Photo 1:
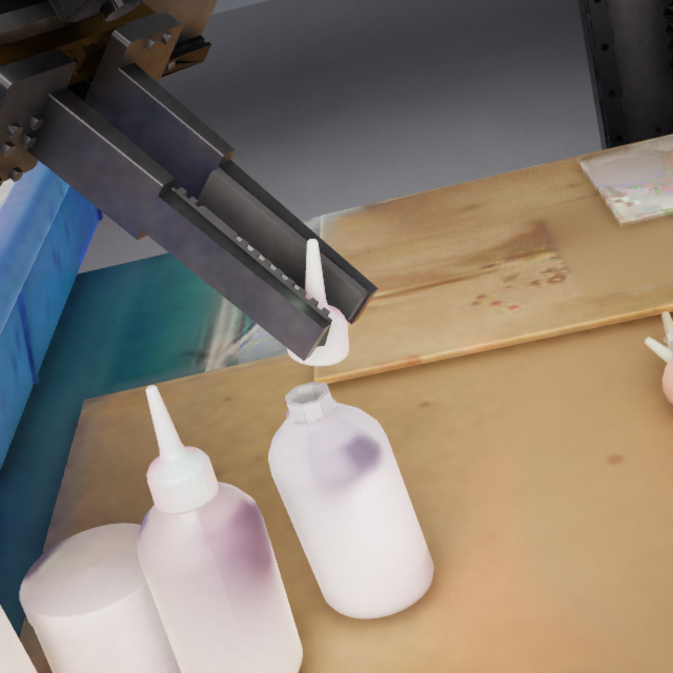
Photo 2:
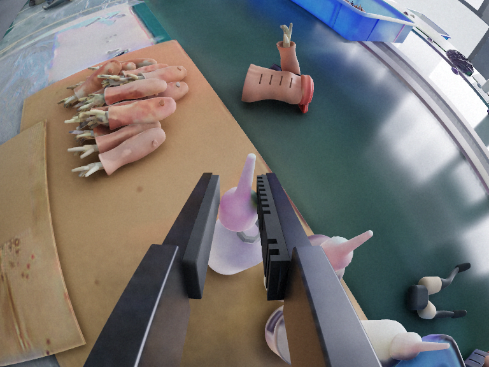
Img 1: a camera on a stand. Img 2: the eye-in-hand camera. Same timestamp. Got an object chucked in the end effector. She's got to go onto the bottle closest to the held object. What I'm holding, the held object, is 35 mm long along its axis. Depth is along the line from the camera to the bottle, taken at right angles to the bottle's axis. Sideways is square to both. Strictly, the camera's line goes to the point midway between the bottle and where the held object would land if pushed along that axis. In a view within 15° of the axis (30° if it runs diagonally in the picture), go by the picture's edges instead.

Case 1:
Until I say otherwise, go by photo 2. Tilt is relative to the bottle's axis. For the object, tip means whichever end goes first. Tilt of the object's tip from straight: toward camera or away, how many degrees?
Toward, 13°

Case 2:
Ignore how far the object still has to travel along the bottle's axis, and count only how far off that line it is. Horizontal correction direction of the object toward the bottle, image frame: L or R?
R

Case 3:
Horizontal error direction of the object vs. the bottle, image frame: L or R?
L

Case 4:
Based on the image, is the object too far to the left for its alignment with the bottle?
Yes
